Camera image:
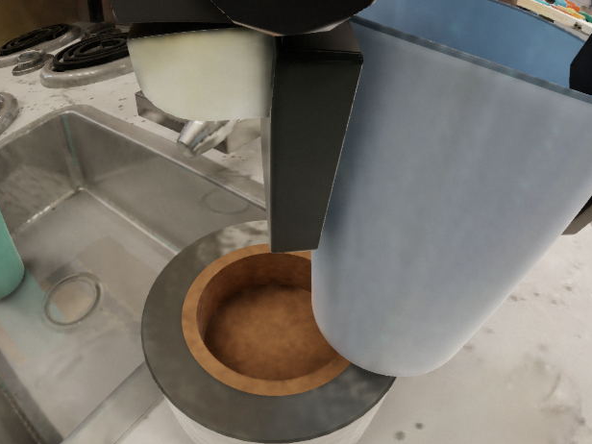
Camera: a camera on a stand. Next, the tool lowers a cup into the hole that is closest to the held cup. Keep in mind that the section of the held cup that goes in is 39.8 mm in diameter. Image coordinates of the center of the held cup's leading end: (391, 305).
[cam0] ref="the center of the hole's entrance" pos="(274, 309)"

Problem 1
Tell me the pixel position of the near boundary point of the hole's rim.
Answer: (254, 378)
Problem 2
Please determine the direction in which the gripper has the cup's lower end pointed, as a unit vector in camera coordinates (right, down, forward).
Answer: [-0.08, 0.60, 0.80]
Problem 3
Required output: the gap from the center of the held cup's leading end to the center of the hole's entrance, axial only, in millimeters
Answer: 10.4
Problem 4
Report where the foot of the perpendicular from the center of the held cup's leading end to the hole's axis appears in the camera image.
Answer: (274, 283)
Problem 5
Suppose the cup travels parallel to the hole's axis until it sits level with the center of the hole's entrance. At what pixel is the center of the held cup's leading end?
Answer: (381, 329)
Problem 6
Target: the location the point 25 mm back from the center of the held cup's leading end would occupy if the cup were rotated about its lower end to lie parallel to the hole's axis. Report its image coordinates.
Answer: (420, 228)
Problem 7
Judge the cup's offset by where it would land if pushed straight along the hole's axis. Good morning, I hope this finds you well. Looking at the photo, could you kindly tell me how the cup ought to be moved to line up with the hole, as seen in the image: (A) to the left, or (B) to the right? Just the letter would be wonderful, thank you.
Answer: A
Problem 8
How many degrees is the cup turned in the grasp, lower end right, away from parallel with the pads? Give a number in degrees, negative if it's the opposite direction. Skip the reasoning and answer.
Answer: 0
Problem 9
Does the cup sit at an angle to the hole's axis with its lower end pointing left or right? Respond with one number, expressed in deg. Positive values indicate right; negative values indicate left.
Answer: 0
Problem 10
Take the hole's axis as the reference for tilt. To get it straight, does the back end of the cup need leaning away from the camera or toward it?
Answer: Away from the camera
